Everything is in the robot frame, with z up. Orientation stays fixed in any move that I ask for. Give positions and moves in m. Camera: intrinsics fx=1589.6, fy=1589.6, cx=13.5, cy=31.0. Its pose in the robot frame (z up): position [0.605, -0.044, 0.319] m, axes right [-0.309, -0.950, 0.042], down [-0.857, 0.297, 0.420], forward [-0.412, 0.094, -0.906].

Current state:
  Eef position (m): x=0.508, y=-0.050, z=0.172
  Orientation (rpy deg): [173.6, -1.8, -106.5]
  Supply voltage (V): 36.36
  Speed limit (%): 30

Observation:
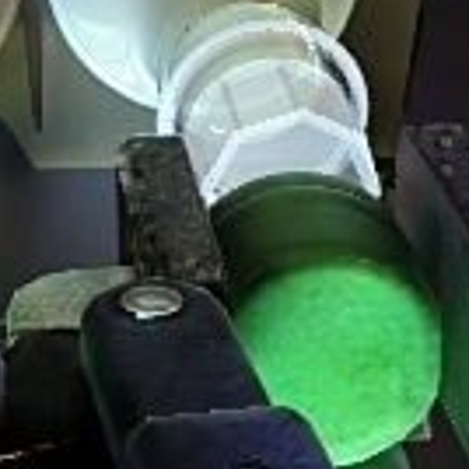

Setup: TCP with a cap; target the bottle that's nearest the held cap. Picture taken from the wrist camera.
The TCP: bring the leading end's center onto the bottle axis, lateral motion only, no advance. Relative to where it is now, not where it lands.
x=0.003, y=-0.003, z=0.000
